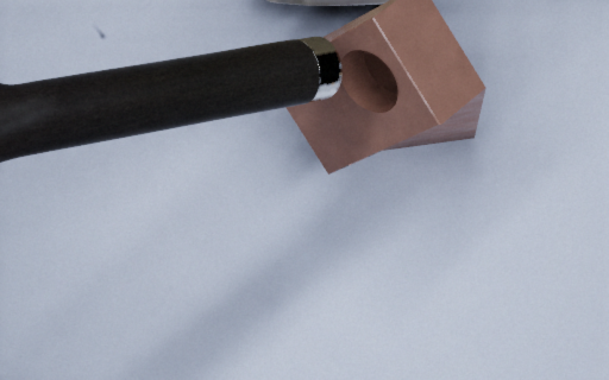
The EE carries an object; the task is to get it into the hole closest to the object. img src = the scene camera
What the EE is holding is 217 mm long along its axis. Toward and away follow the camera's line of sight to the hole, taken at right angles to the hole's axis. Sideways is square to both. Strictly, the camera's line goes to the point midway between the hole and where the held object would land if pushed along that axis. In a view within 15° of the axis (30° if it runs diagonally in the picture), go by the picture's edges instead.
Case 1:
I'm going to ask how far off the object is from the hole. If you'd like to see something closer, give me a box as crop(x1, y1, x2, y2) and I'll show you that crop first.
crop(110, 0, 490, 380)
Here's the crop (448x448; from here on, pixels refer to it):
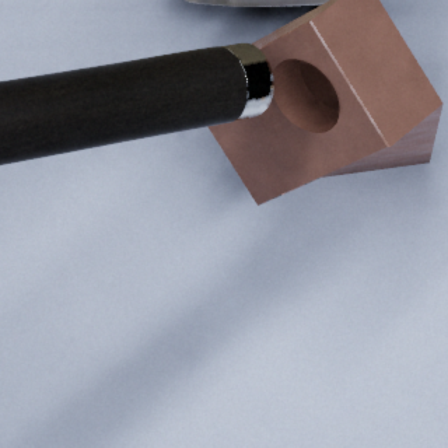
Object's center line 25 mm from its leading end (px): (171, 92)
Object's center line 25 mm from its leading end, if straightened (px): (190, 124)
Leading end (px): (253, 78)
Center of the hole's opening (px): (305, 96)
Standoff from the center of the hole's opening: 13.3 mm
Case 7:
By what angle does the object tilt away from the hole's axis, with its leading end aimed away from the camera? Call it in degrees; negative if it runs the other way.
-1
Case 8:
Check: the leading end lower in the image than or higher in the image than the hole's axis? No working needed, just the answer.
Higher
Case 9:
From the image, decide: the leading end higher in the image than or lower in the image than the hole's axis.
Higher
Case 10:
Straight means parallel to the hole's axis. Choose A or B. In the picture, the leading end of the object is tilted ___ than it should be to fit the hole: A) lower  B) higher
A
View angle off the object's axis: 52 degrees
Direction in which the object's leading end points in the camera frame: [0.79, -0.18, 0.59]
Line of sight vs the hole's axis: 47 degrees
